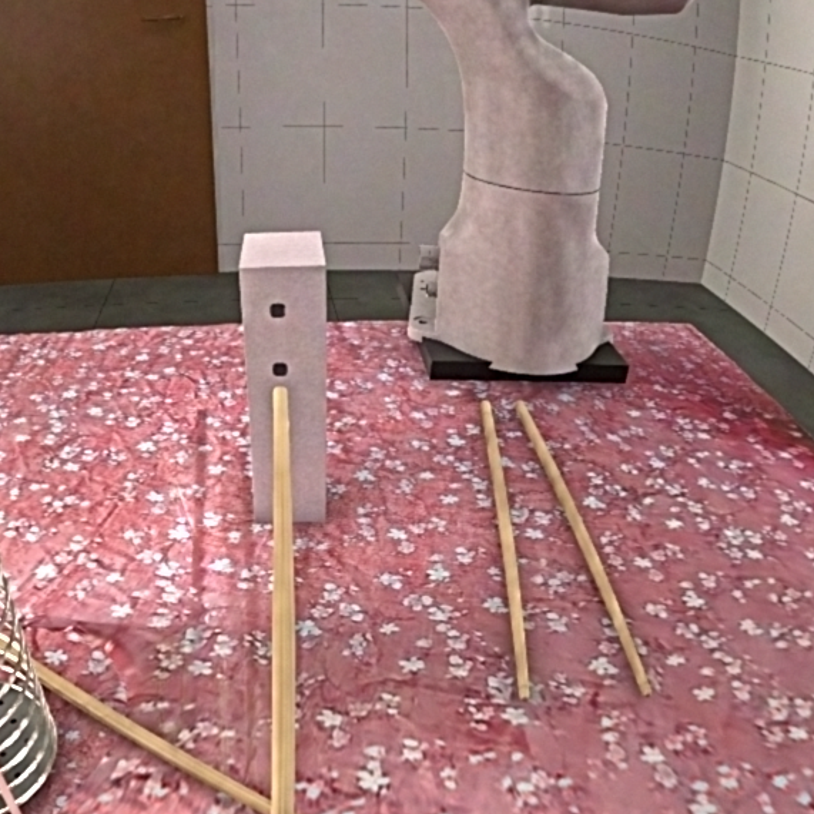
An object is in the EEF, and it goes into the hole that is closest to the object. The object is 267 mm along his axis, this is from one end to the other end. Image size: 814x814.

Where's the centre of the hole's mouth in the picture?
(280, 369)
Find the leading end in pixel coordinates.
(280, 390)
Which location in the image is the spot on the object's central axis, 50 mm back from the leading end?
(281, 446)
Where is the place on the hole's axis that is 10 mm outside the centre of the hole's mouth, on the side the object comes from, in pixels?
(280, 378)
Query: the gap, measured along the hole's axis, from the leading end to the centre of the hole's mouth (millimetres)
15 mm
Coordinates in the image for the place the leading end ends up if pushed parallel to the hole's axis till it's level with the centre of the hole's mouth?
(280, 377)
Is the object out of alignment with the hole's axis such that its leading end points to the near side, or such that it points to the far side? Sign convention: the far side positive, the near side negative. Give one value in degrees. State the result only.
0.3
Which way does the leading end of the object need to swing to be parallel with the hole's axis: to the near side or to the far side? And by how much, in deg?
Near side, 0.3°
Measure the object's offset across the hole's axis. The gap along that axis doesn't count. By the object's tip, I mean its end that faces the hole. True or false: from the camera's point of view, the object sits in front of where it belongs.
False
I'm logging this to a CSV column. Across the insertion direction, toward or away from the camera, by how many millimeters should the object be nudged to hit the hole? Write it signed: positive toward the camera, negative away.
4
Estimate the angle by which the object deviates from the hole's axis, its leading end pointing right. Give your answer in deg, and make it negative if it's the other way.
-1.1
